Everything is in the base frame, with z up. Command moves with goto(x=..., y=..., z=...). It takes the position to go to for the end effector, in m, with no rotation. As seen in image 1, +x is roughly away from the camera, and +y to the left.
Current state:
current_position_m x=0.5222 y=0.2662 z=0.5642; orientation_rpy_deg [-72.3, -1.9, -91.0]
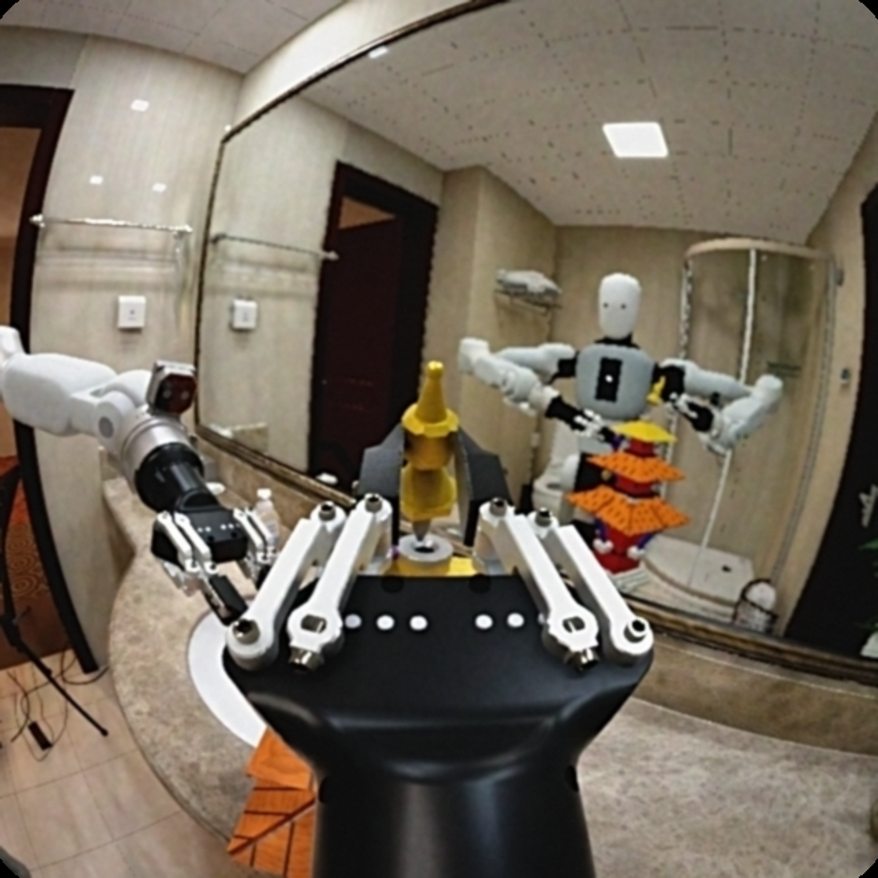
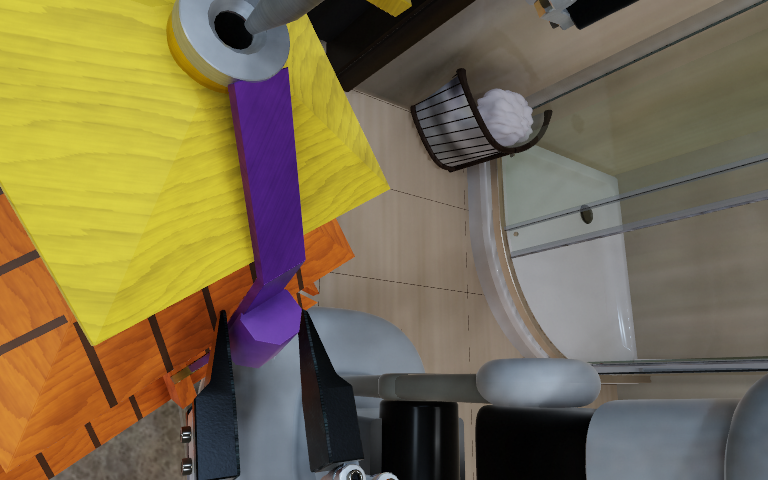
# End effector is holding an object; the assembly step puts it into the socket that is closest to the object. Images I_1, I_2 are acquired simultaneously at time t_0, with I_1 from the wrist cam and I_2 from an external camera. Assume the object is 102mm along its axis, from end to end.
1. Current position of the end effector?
x=0.5222 y=0.2662 z=0.5642
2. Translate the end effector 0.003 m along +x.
goto(x=0.5252, y=0.2662, z=0.5642)
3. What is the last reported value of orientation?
[-72.3, -1.9, -91.0]
